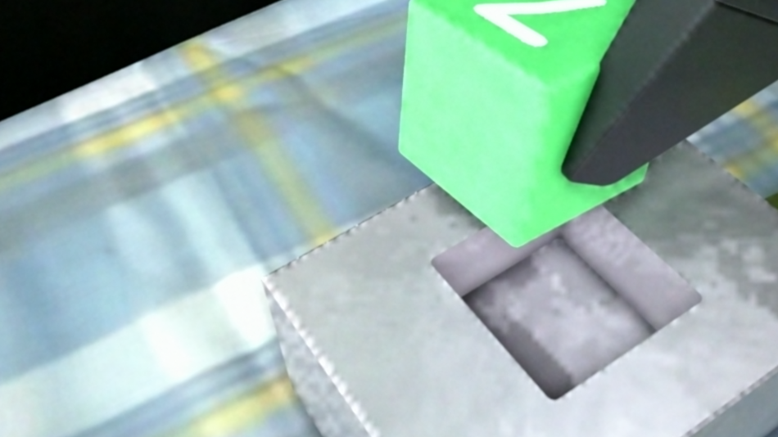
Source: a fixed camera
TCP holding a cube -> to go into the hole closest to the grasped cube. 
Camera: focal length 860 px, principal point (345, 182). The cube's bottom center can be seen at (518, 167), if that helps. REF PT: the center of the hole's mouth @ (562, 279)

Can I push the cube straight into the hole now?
Not yet. Swing the cube's back end 3° left and 11° towards the camera, pivoting on its bottom. Roll it 3° clockwise, as seen from its back end. Shift the cube 9.8 mm right and 15.9 mm towards the camera. Then push it straight in.
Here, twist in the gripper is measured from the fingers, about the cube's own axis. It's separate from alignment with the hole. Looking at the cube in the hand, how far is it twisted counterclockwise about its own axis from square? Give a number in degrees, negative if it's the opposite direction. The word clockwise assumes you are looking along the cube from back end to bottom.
+11
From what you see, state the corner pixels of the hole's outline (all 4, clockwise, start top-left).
(428, 261), (570, 177), (705, 298), (552, 403)
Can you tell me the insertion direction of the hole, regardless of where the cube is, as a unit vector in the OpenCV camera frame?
[0.08, 0.64, 0.76]
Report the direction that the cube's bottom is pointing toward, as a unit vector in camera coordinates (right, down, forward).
[-0.02, 0.77, 0.64]
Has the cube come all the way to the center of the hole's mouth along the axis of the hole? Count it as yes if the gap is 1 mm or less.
no
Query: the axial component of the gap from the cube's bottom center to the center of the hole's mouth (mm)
8.2
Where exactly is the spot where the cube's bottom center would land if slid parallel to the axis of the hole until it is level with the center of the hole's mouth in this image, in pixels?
(515, 197)
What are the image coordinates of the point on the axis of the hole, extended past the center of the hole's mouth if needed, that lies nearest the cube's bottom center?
(567, 250)
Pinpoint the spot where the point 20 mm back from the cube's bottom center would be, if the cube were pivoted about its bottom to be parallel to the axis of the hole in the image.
(527, 82)
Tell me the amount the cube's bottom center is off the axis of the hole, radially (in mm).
18.7
